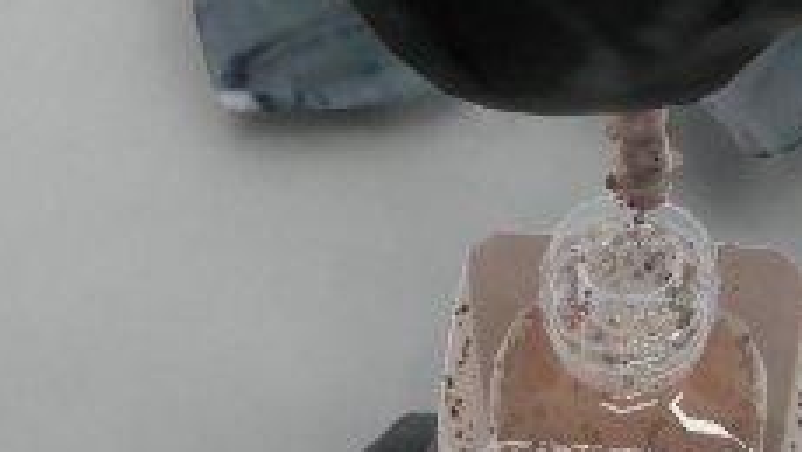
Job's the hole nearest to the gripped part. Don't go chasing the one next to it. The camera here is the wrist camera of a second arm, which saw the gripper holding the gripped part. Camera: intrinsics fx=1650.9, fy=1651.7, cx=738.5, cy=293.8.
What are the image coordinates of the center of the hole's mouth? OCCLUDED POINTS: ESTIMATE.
(629, 253)
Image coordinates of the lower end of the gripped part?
(640, 190)
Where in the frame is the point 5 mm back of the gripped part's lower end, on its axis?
(637, 150)
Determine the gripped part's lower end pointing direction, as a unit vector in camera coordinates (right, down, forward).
[-0.01, 0.42, 0.91]
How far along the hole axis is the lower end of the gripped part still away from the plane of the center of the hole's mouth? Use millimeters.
5.9 mm
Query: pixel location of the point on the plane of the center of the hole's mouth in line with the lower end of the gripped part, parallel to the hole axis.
(638, 247)
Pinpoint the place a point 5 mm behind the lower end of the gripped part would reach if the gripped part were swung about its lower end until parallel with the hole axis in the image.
(642, 138)
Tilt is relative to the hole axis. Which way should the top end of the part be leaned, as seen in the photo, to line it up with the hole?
Right
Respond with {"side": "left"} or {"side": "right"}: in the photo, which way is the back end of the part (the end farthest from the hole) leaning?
{"side": "left"}
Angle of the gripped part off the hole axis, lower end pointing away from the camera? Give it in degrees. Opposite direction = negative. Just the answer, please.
10
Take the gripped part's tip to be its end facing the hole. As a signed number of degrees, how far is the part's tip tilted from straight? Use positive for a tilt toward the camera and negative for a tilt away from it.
-10°
